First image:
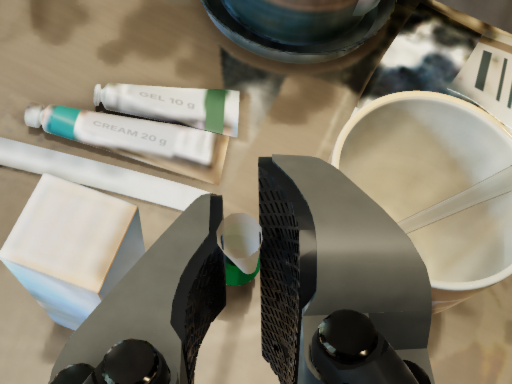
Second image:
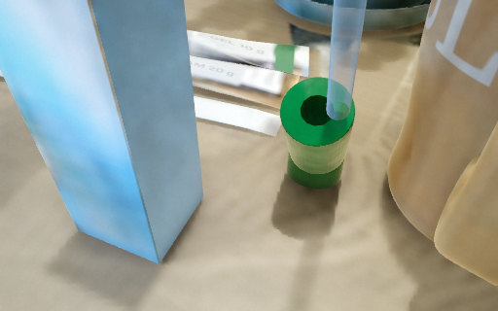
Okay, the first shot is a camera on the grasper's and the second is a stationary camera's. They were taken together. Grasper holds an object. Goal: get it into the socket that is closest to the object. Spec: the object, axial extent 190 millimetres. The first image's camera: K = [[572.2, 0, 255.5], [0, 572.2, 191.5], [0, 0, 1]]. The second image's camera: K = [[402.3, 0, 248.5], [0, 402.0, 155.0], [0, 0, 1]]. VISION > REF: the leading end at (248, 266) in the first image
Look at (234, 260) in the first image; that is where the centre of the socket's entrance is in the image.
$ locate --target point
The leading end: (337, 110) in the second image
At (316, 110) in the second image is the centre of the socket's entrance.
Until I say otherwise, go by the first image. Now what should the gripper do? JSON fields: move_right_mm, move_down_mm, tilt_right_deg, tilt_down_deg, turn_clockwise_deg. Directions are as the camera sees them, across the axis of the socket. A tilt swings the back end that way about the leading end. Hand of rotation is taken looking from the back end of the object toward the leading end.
{"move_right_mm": -7.0, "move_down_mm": -2.1, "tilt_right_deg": -2, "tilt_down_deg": 14, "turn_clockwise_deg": 0}
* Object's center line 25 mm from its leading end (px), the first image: (248, 264)
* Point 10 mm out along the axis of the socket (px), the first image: (233, 264)
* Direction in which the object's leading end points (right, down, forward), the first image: [0.00, 0.16, 0.99]
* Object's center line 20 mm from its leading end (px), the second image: (342, 71)
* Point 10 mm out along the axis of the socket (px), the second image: (316, 98)
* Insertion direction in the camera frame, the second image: [0.17, 0.27, 0.95]
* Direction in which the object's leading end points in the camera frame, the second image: [0.12, 0.49, 0.86]
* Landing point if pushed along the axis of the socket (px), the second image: (337, 114)
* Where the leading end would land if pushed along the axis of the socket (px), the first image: (248, 264)
